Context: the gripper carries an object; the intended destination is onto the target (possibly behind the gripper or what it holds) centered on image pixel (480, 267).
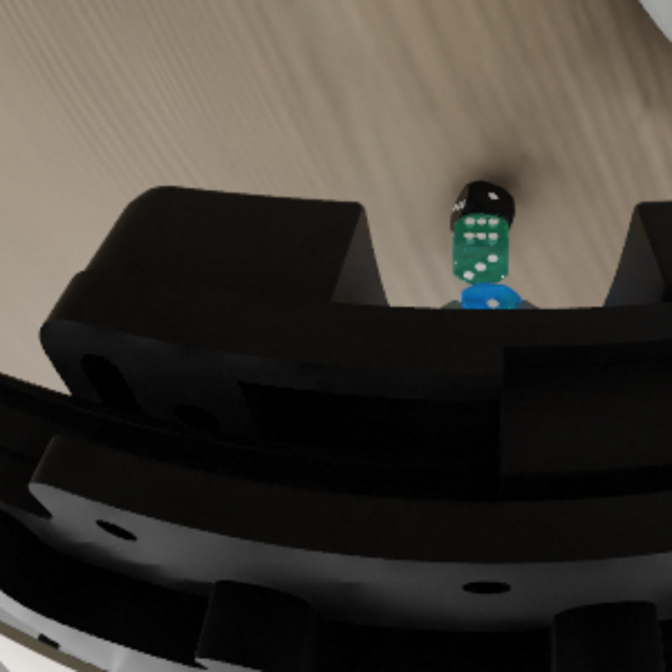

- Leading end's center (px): [488, 299]
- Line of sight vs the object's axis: 50°

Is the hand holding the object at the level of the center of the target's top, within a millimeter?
No
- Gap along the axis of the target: 9.1 mm
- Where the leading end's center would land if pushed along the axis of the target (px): [488, 274]
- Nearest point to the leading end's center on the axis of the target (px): [480, 291]

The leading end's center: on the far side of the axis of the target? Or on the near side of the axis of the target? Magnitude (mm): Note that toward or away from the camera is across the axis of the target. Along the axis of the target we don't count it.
2.6 mm to the far side

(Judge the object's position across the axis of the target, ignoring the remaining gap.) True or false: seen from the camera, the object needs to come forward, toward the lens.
True

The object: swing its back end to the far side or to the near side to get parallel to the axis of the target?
Near side

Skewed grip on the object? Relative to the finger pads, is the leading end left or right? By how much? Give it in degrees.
Hard to tell from this view: somewhere between 7° left and 35° right. I'd look again from closer, or from another side.
